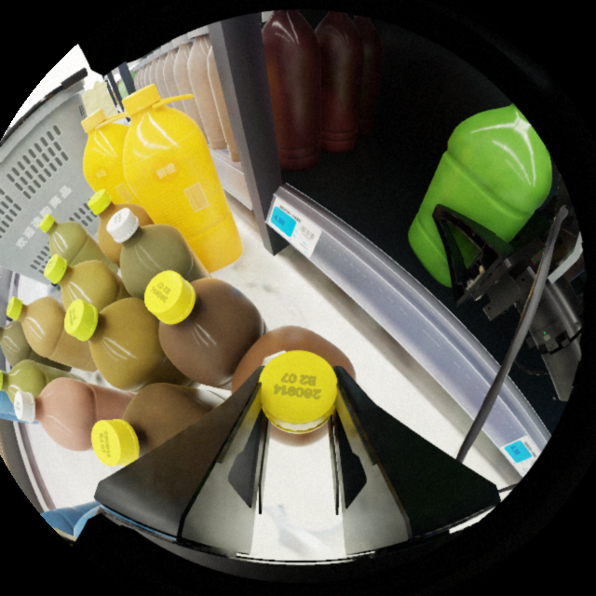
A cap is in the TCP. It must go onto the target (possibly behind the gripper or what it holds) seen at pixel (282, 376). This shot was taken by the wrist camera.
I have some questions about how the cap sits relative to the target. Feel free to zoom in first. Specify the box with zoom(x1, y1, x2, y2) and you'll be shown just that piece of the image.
zoom(190, 310, 350, 470)
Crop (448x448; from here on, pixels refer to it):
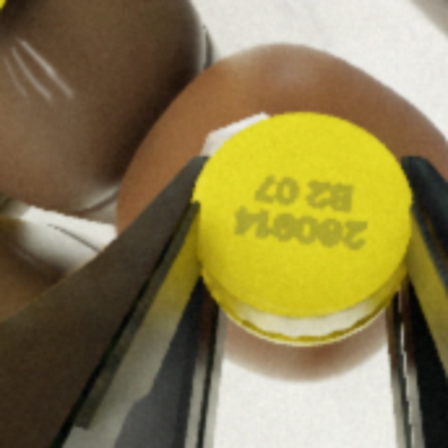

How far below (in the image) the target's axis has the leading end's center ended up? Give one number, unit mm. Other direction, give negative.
10.1

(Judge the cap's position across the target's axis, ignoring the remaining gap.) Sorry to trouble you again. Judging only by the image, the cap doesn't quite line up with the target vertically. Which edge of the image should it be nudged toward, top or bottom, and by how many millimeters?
Top, 10.1 mm

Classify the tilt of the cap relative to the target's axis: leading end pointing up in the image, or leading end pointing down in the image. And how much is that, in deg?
16° down

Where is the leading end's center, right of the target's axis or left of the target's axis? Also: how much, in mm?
7.7 mm right

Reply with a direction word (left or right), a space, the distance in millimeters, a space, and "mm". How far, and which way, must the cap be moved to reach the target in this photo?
left 7.7 mm

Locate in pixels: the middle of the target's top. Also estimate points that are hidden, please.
(260, 185)

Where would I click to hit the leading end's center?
(303, 244)

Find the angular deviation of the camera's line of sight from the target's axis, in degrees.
9

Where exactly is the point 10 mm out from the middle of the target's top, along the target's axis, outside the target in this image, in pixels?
(252, 179)

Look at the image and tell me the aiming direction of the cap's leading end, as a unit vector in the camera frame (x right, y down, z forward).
[0.01, 0.66, 0.75]

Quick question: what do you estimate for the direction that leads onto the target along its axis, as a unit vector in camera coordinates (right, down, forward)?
[0.05, 0.42, 0.90]

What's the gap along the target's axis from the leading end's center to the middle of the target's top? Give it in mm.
Hard to tell from nearly end-on: probably 6 to 18 mm. A side view would settle it.

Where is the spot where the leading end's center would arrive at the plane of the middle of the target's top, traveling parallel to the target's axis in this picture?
(305, 245)

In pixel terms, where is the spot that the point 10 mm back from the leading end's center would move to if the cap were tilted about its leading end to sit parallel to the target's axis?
(299, 244)

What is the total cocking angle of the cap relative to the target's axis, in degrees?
16

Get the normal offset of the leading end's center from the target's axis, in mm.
12.7
